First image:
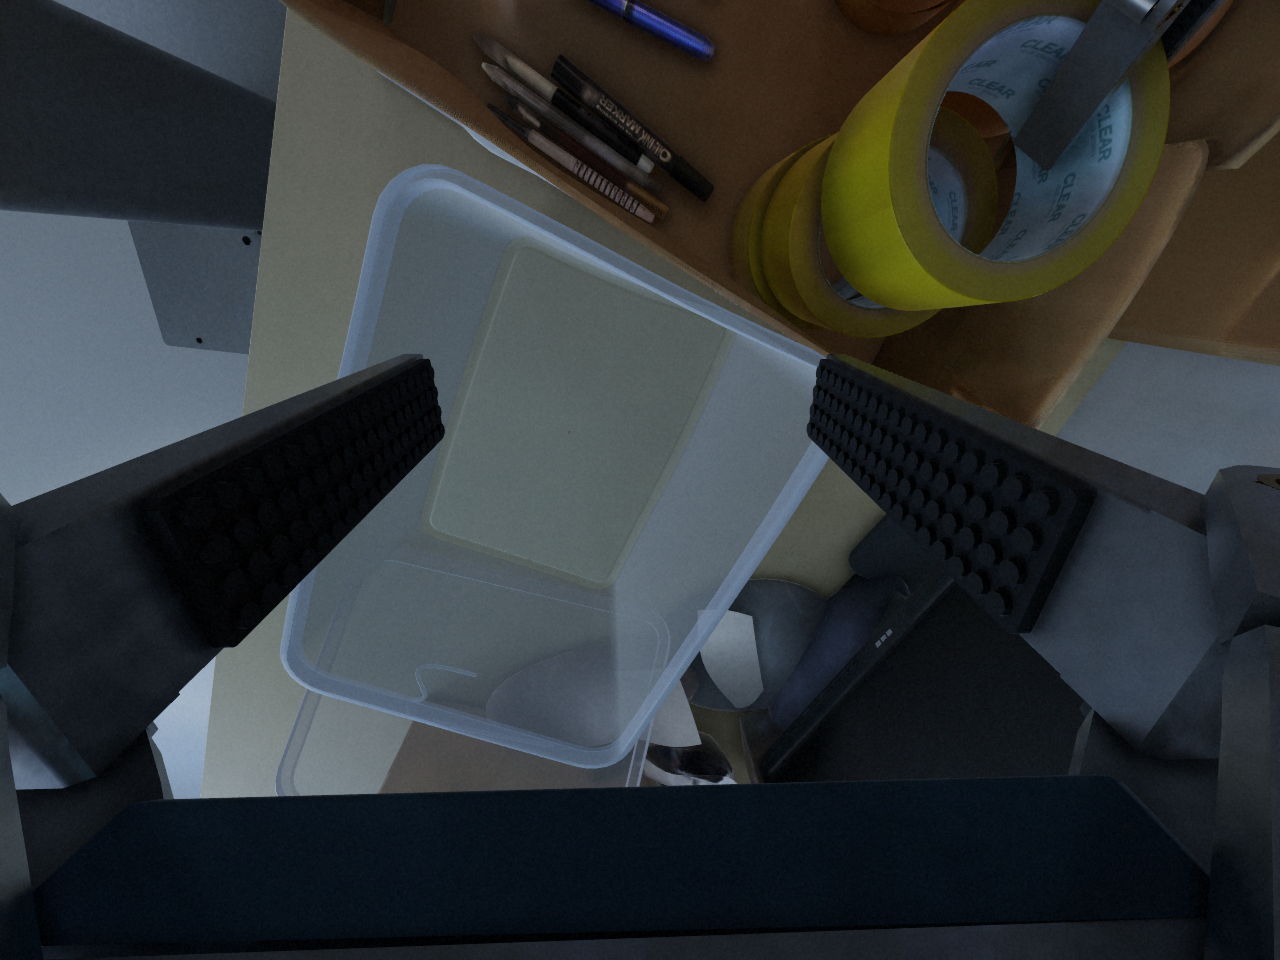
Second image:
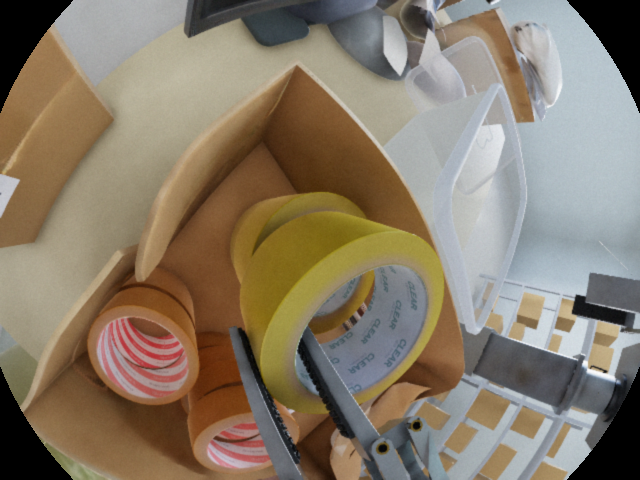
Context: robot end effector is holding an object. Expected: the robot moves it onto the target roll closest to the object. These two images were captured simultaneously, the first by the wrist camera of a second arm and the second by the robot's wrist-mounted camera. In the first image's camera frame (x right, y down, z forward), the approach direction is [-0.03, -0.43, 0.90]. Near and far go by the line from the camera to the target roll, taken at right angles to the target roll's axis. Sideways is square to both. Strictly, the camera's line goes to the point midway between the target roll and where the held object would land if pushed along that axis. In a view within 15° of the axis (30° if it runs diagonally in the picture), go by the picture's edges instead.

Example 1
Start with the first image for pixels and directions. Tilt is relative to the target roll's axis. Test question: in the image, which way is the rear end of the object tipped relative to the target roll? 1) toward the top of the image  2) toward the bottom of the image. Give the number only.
1
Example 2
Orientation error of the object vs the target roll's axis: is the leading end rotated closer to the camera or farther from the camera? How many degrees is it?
3.9 degrees closer
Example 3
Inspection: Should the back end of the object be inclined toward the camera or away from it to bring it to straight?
The back end should be inclined 3.9° toward the camera.
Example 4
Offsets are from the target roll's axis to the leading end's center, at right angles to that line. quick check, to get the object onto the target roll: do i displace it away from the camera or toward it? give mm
toward the camera, 8.7 mm
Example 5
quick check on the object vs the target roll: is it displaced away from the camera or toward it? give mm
away from the camera, 8.7 mm
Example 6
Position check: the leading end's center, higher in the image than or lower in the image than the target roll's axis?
higher
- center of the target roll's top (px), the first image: (891, 231)
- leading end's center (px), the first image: (929, 192)
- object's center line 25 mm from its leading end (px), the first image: (964, 176)
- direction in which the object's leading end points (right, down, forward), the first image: [-0.08, -0.28, 0.96]
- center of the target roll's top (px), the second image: (323, 267)
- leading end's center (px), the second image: (322, 293)
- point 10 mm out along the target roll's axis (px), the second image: (330, 270)
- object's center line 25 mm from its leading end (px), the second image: (339, 309)
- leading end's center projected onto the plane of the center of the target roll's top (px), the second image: (309, 285)
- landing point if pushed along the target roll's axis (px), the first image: (909, 197)
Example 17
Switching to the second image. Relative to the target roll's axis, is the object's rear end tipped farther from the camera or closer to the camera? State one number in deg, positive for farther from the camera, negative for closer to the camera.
-1.5
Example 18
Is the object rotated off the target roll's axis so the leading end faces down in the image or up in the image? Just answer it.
up
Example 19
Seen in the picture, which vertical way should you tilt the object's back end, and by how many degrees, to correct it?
Up, 9.1°
